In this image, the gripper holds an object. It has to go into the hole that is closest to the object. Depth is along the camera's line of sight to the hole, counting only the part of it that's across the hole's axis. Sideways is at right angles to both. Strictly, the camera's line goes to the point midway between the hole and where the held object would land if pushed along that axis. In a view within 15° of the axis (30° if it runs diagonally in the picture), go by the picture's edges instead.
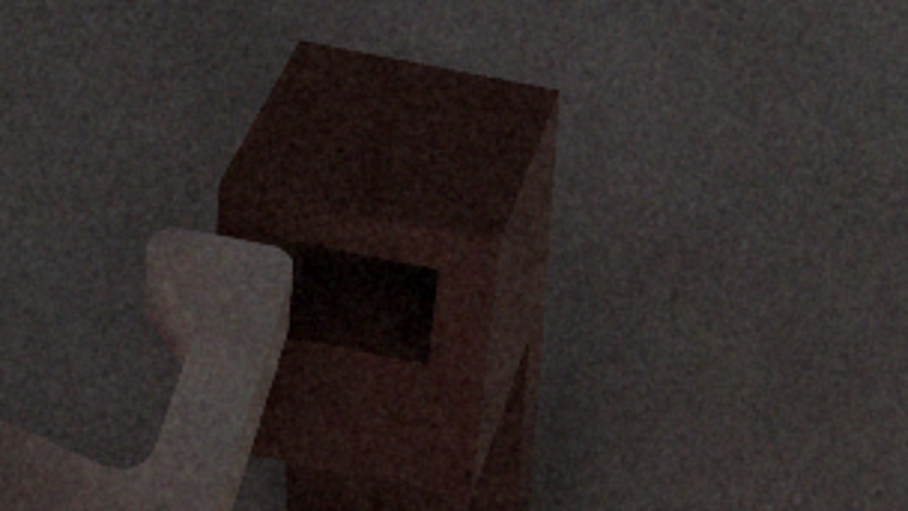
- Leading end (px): (225, 267)
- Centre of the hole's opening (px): (352, 301)
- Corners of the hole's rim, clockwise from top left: (275, 238), (438, 269), (428, 364), (268, 333)
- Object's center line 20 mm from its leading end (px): (166, 443)
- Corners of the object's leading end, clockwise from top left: (157, 223), (296, 250), (291, 310), (155, 284)
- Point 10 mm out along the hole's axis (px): (324, 364)
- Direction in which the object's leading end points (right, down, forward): [0.09, -0.69, 0.72]
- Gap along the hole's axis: 9 mm
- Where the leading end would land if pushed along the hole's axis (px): (254, 212)
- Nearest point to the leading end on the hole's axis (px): (326, 358)
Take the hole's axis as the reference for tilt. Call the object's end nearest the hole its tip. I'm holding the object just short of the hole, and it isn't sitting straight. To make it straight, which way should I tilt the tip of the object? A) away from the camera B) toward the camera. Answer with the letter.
A
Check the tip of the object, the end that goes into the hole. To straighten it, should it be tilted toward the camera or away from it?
Away from it
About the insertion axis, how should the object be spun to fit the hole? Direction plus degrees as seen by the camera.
CCW 3°
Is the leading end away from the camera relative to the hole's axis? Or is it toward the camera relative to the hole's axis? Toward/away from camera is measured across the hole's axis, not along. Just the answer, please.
Toward
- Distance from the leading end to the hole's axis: 13 mm
